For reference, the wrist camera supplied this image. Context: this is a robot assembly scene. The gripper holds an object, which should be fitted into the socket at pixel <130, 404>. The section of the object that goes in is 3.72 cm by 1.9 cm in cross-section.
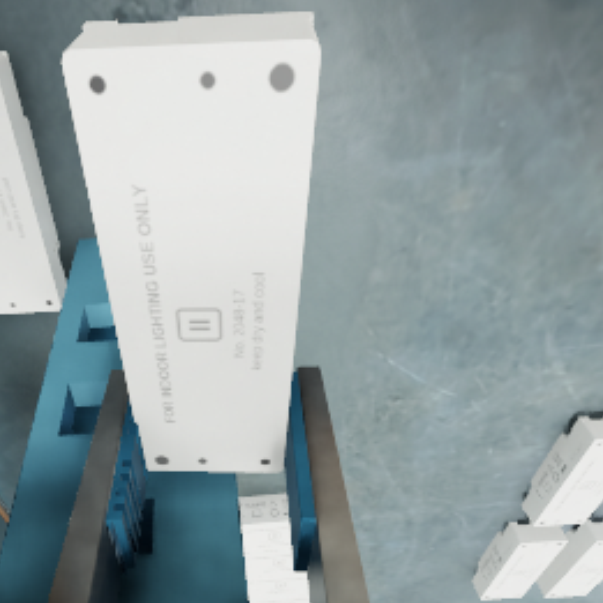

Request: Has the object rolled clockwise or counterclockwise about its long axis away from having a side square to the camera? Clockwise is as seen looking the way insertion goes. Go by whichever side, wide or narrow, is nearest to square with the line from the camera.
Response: Clockwise
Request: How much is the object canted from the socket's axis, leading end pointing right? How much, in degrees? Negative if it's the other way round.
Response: 0
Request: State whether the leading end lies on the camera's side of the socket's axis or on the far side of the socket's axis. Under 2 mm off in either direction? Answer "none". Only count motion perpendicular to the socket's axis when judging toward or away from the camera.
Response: Camera's side
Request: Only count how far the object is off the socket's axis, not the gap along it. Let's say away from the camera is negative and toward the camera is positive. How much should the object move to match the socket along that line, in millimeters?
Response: -26 mm
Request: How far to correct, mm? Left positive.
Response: 23 mm
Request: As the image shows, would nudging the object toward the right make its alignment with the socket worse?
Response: Yes
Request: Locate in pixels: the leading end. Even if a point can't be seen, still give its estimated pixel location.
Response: (214, 445)
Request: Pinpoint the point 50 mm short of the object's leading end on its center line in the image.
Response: (206, 288)
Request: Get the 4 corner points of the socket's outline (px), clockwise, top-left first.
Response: (68, 383), (195, 375), (198, 427), (57, 436)
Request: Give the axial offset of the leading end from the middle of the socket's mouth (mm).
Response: 4 mm
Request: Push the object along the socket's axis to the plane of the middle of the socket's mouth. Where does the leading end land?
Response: (215, 454)
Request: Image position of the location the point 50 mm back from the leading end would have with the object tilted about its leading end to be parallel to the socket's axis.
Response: (206, 288)
